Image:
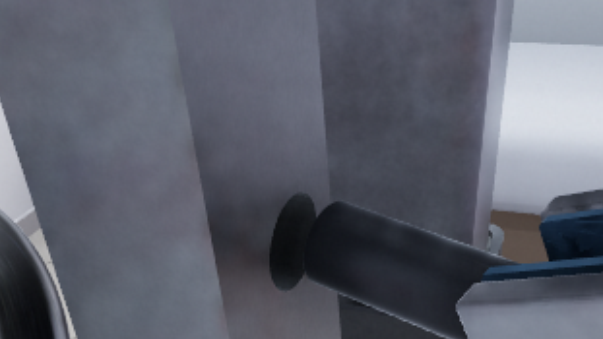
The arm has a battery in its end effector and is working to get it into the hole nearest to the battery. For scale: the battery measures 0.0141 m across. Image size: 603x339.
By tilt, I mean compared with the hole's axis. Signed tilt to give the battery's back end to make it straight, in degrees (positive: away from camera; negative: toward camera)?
+4°
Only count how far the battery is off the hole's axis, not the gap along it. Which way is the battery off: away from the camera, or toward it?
away
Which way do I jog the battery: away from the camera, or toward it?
toward
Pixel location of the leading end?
(319, 238)
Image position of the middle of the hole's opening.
(294, 242)
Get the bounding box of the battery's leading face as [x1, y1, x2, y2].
[295, 199, 341, 276]
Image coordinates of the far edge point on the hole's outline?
(314, 246)
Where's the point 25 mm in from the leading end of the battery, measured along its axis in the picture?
(457, 291)
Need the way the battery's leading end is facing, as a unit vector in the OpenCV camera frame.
[-0.79, -0.36, 0.50]
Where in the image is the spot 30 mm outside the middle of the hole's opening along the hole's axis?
(474, 280)
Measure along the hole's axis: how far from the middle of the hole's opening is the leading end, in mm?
2.9 mm
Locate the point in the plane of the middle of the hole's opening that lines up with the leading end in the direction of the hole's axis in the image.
(303, 234)
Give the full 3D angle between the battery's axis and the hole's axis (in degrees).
9 degrees
